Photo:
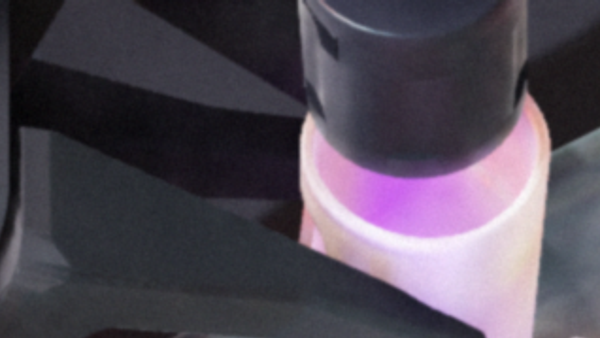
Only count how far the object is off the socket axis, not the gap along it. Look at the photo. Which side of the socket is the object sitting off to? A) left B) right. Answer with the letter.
A

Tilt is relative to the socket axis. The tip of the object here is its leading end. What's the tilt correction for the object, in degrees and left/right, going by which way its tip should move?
3° left

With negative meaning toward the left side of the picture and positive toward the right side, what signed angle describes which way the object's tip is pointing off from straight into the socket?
+3°

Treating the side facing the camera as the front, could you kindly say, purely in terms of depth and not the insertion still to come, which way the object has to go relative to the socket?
Toward the front

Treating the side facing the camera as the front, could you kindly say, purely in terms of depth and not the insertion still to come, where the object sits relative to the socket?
Behind it

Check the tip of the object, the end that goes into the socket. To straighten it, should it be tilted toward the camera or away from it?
Toward the camera

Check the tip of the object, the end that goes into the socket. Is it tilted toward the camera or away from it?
Away from it
